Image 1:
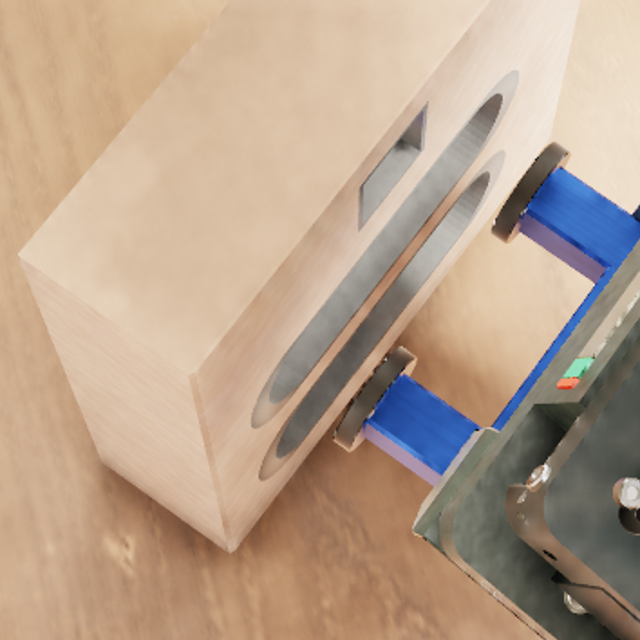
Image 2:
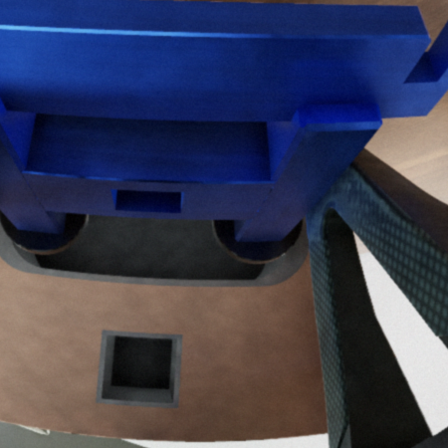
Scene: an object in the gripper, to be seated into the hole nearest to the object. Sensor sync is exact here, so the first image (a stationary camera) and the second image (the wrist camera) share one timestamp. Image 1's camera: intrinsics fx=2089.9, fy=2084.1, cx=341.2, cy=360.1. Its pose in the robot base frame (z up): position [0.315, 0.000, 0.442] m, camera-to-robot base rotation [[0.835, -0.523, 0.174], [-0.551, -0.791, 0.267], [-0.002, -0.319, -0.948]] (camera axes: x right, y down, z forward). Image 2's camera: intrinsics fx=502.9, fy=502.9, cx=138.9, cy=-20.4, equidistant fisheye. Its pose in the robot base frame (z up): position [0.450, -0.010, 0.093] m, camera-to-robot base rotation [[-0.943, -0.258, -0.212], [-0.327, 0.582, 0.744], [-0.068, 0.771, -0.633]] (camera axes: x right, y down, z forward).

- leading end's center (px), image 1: (445,288)
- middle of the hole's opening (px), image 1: (388,247)
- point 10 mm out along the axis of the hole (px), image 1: (430,275)
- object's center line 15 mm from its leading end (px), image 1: (509,332)
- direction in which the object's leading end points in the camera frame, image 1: [-0.81, -0.57, 0.13]
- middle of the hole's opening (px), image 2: (149,233)
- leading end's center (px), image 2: (150,220)
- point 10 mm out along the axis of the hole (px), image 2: (149,226)
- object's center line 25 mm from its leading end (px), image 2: (149,187)
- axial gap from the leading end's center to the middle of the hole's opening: 1.37 cm
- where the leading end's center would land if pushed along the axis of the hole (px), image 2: (150,231)
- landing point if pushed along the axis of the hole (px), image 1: (387,249)
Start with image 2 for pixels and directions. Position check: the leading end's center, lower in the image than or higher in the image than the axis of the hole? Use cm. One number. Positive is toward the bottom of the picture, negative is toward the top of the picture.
-0.06
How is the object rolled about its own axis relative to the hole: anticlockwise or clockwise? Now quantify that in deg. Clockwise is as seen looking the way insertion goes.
1° anticlockwise
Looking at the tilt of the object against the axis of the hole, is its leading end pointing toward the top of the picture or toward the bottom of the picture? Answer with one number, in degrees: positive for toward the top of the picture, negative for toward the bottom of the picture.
-4
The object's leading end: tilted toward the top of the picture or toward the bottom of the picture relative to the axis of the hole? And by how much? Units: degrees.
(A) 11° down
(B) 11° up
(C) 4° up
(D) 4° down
D
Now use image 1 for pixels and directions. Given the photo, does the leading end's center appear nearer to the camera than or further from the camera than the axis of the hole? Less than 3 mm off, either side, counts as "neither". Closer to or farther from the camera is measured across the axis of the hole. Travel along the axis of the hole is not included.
neither
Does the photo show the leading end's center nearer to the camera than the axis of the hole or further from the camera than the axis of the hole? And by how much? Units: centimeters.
0.05 cm further
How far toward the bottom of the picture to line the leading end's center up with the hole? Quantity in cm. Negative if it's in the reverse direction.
-0.04
